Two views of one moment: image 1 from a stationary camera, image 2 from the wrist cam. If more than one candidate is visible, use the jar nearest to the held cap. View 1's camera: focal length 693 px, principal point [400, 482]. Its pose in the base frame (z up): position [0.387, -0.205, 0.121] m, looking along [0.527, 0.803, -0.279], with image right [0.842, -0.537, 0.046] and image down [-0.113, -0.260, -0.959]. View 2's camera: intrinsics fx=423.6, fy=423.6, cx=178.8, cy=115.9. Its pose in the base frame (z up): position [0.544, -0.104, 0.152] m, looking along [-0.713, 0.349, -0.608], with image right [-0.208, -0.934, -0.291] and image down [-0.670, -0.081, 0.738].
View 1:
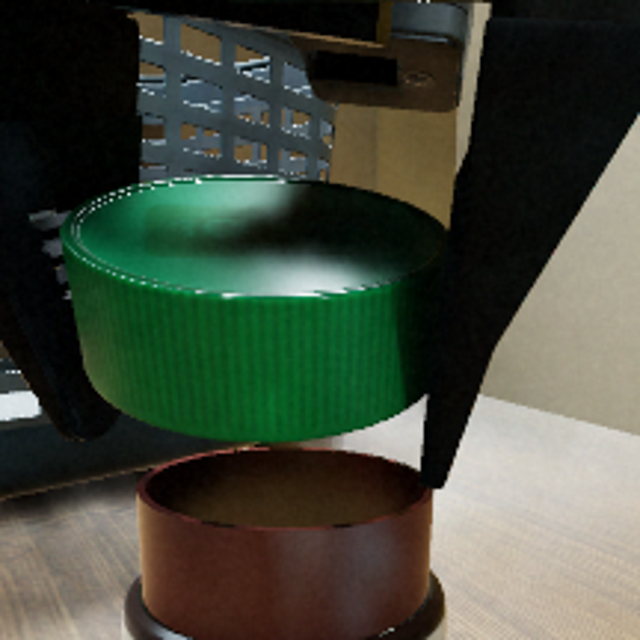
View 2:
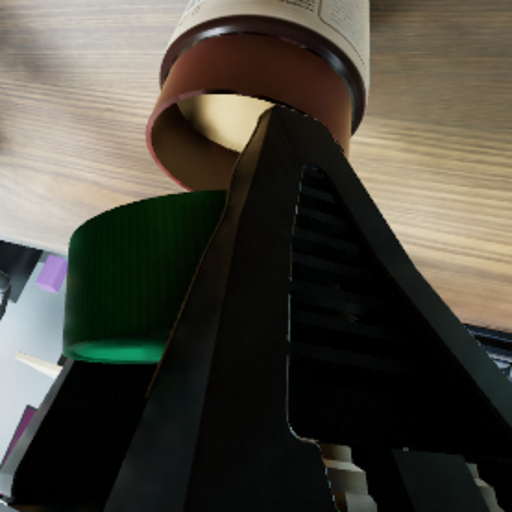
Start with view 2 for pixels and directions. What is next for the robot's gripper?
Swing the held cap's rear end 20.4 deg left and 4.2 deg toward the camera, pivoting on its leading end. Move the held cap 4.3 mm right and 3.4 mm toward the camera. Then slide it straight on.
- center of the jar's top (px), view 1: [290, 480]
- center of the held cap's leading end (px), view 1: [269, 347]
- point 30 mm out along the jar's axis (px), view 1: [290, 330]
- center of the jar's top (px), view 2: [240, 161]
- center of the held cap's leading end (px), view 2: [201, 244]
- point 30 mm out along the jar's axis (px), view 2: [215, 257]
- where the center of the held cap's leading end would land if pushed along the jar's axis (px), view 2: [224, 163]
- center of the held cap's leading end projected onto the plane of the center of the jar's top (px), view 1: [270, 475]
